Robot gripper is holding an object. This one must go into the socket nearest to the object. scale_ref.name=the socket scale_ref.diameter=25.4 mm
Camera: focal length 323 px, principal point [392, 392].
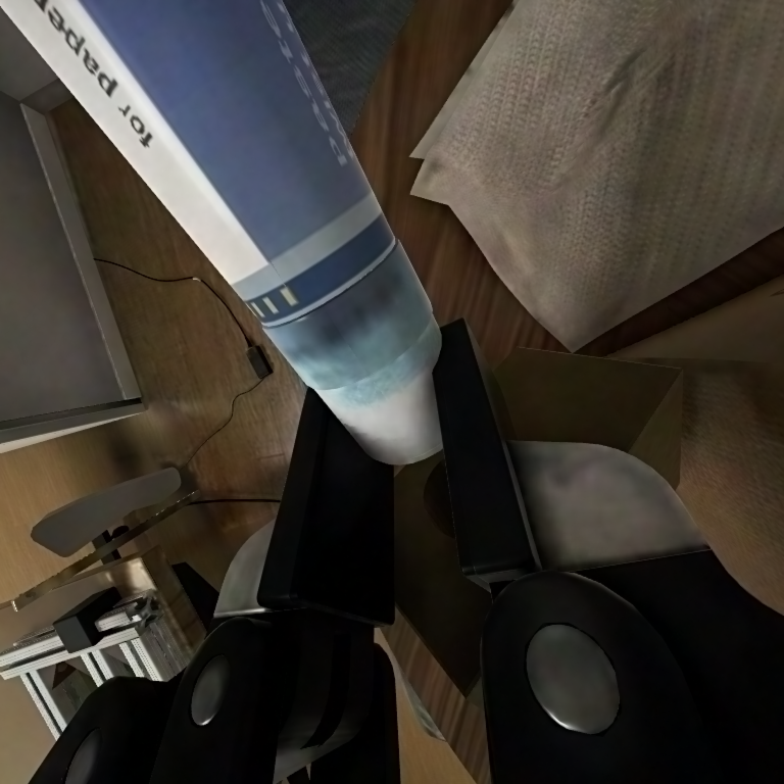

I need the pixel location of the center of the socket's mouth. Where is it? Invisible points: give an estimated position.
[473, 487]
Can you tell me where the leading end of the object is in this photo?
[416, 419]
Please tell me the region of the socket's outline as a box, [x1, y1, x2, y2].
[423, 444, 530, 540]
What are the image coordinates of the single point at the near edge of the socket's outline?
[501, 533]
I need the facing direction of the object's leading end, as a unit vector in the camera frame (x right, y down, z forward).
[0.46, 0.71, 0.53]
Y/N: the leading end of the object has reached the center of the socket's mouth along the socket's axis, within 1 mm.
no
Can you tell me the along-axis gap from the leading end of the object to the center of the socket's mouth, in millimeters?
25.2
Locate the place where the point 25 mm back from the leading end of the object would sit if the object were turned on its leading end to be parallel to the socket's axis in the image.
[349, 310]
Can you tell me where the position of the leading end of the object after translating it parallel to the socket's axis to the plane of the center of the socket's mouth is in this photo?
[460, 491]
